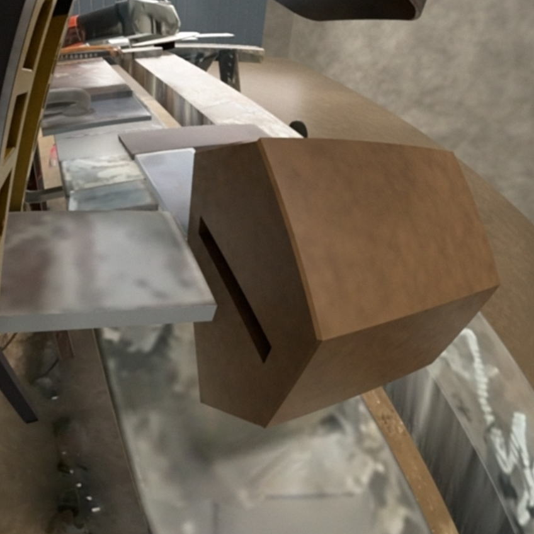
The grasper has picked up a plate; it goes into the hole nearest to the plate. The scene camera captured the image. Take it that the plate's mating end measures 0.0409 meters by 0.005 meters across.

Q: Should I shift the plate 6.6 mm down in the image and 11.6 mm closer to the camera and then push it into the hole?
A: Not yet. Tilt the plate's tail end 8.2° down in the image and 5.2° farther from the camera, pivoting on its leading end. Turn it 5.9° clockwise, as seen from its tail end. Then make that move, and guide it straight in.
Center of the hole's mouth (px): (229, 279)
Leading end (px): (191, 258)
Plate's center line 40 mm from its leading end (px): (28, 261)
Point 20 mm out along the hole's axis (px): (142, 295)
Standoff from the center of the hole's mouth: 4.7 mm
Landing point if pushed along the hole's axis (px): (208, 255)
